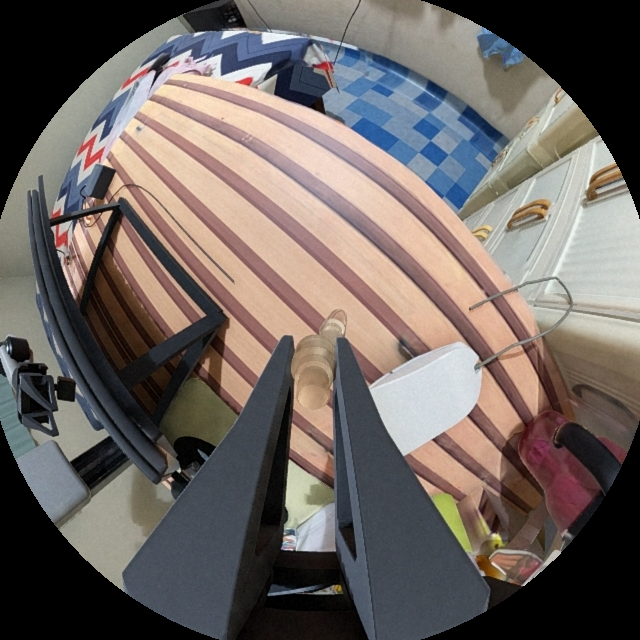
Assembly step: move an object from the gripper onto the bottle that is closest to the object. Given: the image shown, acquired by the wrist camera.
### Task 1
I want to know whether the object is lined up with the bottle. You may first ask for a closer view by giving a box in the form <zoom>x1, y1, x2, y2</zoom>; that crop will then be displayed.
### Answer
<zoom>240, 290, 380, 430</zoom>
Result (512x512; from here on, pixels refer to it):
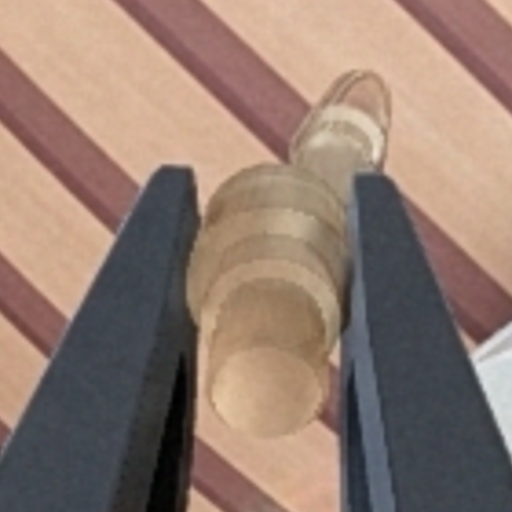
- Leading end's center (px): (275, 232)
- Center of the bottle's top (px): (331, 170)
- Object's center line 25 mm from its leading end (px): (267, 363)
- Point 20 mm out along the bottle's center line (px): (314, 209)
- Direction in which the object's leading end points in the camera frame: [0.00, -0.21, 0.98]
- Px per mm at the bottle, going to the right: 7.5

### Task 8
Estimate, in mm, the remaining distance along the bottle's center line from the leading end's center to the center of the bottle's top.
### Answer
Unclear from nearly end-on: roughly 28 to 40 mm. A look from the side would settle it.
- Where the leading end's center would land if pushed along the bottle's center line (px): (315, 161)

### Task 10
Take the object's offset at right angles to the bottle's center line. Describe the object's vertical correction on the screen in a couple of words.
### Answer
Move it down

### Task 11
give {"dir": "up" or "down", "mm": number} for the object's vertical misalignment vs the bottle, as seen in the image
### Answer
{"dir": "up", "mm": 1}

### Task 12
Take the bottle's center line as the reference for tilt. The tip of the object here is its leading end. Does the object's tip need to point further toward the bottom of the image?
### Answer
Yes

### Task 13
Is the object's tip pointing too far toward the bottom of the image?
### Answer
No

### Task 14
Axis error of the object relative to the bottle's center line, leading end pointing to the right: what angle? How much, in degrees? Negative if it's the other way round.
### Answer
-8

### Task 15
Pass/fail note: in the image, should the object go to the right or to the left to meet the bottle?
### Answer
To the right

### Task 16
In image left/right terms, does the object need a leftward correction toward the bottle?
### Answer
No
